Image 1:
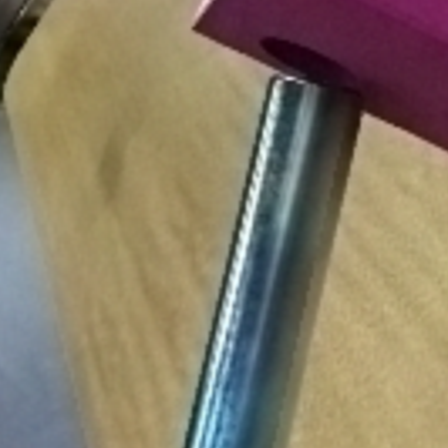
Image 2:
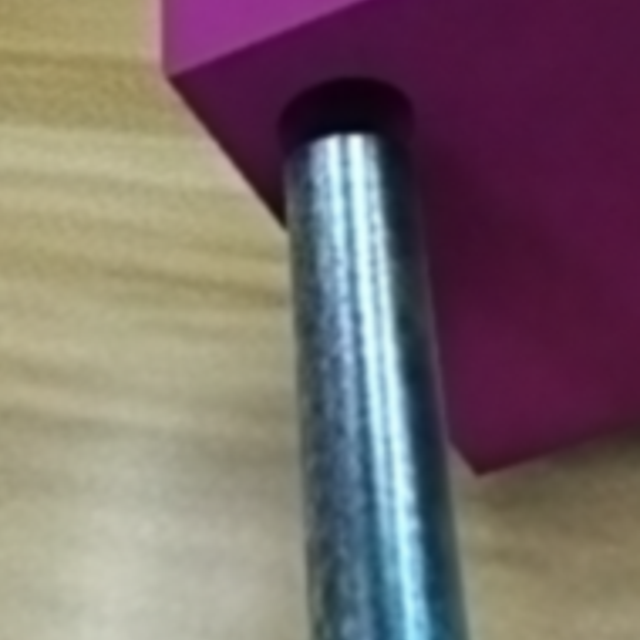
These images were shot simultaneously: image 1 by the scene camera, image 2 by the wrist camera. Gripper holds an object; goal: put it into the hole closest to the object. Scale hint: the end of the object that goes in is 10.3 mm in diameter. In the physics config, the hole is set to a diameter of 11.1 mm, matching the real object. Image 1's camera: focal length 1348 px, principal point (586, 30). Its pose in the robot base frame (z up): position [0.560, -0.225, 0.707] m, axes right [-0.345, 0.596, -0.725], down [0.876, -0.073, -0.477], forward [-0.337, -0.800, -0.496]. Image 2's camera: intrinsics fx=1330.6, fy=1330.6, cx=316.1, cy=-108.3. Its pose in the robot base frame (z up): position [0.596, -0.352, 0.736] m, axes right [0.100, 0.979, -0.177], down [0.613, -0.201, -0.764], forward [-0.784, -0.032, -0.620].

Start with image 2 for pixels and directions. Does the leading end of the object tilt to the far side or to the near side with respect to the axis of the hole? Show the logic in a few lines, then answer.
If it were straight, the object would be seen about 50° from end-on
It's seen about 65° from end-on
Its back end leans 65 - 50 = 15° to the far side, so its leading end points to the near side
Answer: near side
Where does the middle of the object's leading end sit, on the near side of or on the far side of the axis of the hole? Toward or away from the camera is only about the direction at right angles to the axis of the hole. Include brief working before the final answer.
Image 2: leading end at (349, 158), hole at (346, 126)
Image 1: leading end at (319, 83), hole at (309, 62)
Let g be the gap along the axis, d the offset away from image 2's camera, and s the offset to the right in image 2
s ≈ -0.2 mm
In image 2 it looks 2.5 mm out along the axis: 0.75 g + 0.66 d = 2.5
In image 1 it looks 1.9 mm across the axis (right is positive): 0.91 d + 0.42 s = 1.9
Solving: g = 1.4 mm, d = 2.2 mm
Answer: far side
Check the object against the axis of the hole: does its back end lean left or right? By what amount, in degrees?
left, 4°
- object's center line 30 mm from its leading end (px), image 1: (254, 365)
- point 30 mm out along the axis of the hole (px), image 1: (182, 331)
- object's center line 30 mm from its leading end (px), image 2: (384, 577)
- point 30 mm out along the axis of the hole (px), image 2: (403, 493)
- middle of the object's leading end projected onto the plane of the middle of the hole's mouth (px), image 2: (347, 144)
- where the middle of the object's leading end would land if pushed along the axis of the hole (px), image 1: (324, 72)
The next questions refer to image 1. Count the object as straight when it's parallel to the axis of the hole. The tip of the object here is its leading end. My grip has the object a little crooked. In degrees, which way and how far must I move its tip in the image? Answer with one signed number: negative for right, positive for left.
-12°
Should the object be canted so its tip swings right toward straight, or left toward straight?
Right
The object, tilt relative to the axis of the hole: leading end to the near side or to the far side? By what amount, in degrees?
near side, 10°
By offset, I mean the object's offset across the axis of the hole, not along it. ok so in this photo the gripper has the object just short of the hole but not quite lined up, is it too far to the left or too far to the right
too far to the right
